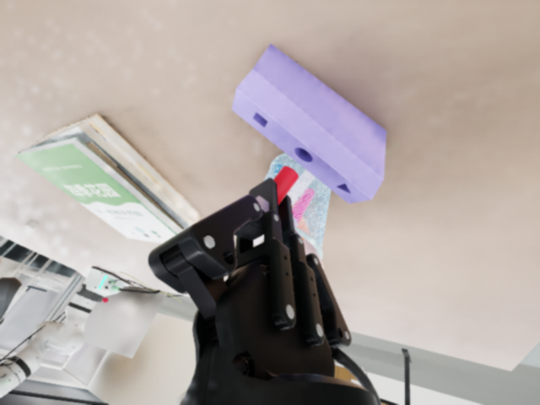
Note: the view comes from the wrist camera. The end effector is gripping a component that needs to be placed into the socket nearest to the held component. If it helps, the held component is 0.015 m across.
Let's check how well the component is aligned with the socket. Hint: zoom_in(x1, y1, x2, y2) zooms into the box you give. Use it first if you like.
zoom_in(240, 110, 340, 210)
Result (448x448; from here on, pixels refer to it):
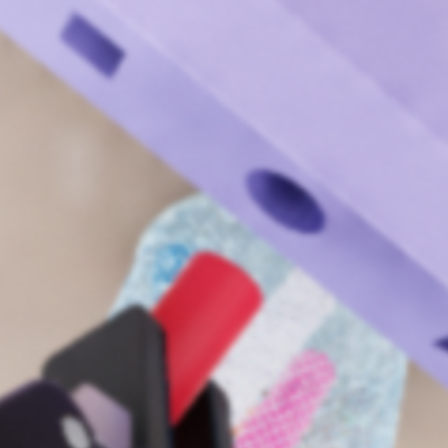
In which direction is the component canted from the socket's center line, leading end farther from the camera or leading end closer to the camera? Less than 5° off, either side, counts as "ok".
ok
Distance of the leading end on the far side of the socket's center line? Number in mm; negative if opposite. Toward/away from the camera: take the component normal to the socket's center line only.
1.6
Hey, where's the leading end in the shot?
(231, 275)
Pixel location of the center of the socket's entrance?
(284, 202)
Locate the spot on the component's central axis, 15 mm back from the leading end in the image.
(181, 341)
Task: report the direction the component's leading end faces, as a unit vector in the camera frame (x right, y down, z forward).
[0.59, -0.79, 0.19]
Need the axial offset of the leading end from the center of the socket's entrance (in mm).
16.5 mm
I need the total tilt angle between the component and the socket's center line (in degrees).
3°
